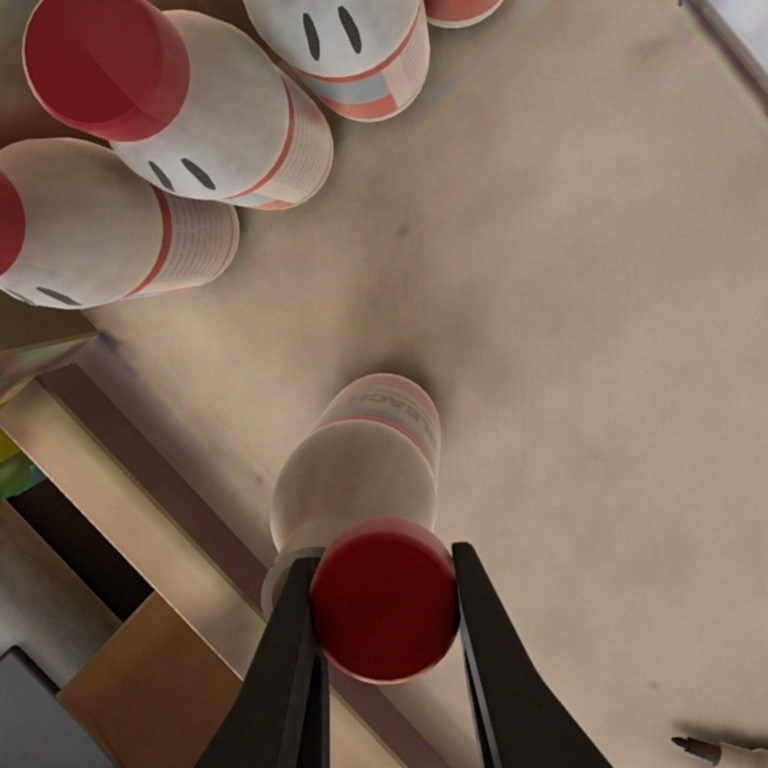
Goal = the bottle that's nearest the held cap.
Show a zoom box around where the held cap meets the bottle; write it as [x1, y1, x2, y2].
[160, 388, 540, 768]
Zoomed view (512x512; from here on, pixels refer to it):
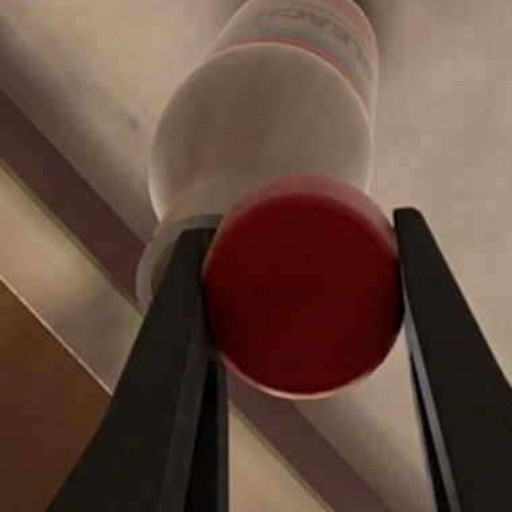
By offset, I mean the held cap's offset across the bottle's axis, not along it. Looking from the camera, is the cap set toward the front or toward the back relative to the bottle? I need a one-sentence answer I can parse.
It is set toward the front.
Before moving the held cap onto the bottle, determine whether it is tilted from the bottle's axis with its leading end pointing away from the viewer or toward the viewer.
Away
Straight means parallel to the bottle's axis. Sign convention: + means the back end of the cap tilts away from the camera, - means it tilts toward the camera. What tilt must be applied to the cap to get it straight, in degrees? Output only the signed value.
+10
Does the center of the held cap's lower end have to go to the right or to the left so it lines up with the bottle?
Left
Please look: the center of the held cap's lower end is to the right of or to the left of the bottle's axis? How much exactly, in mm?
11.1 mm right
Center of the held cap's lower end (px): (305, 269)
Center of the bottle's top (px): (213, 288)
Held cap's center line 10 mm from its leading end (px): (303, 289)
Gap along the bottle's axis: 4.5 mm
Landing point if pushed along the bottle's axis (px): (308, 255)
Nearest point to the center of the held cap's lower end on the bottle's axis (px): (207, 302)
